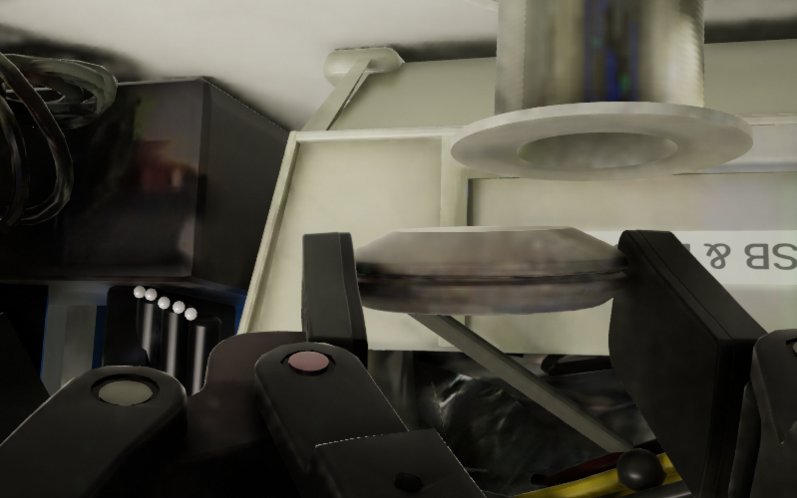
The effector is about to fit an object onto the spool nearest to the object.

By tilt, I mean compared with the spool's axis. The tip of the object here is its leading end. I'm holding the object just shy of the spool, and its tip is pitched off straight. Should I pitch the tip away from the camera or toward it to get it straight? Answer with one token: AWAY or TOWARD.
AWAY
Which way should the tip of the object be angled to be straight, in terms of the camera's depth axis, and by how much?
Away from the camera, 11°
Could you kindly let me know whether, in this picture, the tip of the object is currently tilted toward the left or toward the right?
The tip is tilted toward the left.
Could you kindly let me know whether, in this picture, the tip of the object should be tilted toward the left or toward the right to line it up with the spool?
The tip should be tilted toward the right.
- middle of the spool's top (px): x=594, y=152
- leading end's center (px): x=480, y=228
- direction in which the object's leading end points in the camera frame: [-0.02, -1.00, -0.02]
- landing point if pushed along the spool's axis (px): x=482, y=150
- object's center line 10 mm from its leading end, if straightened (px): x=478, y=294
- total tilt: 12°
